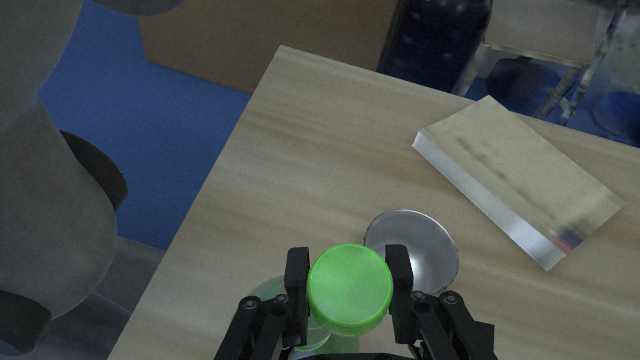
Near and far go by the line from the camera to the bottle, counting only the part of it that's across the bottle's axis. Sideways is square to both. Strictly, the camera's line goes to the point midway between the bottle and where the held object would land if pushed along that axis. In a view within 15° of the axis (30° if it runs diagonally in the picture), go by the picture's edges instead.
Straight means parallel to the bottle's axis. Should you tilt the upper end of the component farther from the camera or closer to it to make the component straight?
farther
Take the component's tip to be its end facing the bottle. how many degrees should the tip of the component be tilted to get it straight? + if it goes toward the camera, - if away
+12.3°
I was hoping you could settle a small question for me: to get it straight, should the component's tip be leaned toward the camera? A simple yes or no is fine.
Yes
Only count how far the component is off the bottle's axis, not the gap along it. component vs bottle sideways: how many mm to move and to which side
13.0 mm, left
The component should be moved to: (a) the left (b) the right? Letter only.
a
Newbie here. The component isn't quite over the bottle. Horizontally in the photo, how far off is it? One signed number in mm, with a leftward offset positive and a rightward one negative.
-13.0 mm
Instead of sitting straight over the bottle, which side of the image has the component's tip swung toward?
Right
